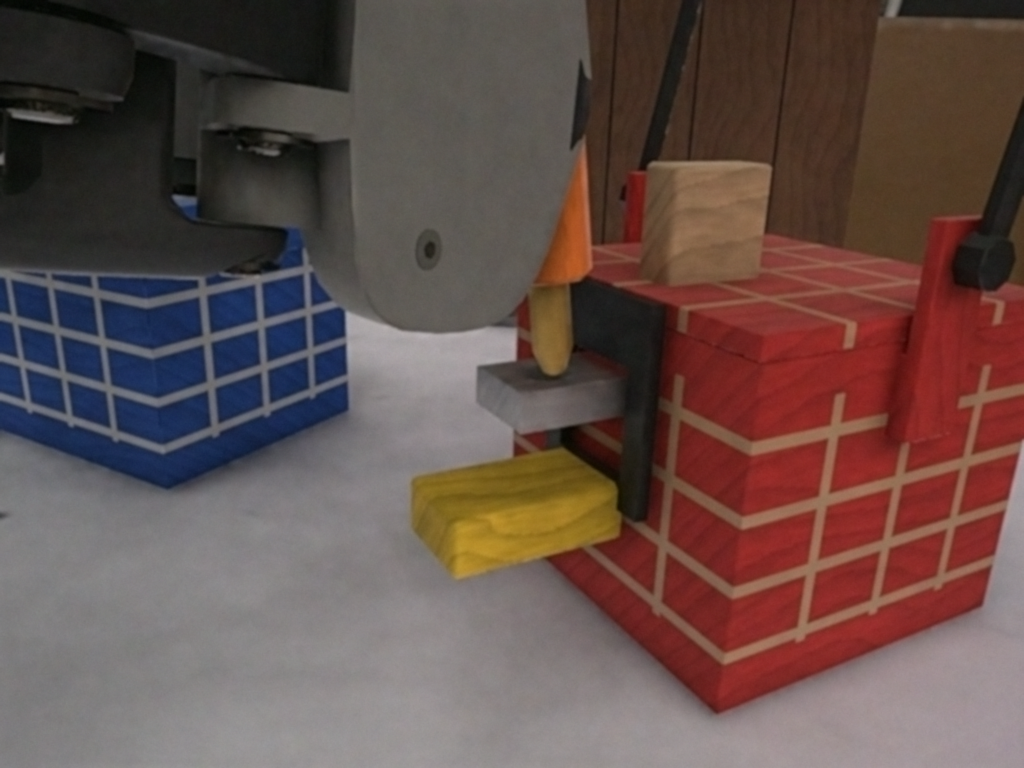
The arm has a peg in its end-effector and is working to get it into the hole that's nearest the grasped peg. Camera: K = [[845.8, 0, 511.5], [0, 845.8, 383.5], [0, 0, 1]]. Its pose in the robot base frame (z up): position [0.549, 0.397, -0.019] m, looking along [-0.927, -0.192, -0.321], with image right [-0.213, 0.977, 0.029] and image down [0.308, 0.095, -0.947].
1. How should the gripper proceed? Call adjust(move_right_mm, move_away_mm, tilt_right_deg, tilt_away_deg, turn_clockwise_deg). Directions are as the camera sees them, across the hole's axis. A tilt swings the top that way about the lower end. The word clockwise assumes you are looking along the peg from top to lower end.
adjust(-1.6, 8.3, 7, -2, 0)
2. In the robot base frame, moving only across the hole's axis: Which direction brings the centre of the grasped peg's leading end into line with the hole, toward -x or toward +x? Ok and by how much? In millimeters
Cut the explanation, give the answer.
-x, 7.9 mm
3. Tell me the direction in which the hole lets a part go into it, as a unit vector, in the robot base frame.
[0.00, 0.00, -1.00]
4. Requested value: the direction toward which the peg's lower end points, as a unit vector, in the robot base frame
[0.01, 0.12, -0.99]
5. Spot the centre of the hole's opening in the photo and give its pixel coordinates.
[544, 372]
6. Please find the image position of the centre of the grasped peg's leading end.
[554, 372]
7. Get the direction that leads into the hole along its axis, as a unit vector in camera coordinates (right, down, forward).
[-0.03, 0.95, 0.32]
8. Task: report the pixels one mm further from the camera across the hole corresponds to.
1.8
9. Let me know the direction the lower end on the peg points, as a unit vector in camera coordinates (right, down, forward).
[0.08, 0.95, 0.29]
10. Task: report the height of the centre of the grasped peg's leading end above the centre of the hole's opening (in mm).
2.7 mm
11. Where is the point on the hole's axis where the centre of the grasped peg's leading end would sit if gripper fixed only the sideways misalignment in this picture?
[545, 356]
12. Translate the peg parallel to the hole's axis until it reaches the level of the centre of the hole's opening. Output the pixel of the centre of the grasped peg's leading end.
[553, 388]
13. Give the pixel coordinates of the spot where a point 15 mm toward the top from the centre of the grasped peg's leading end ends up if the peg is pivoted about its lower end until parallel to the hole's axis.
[558, 279]
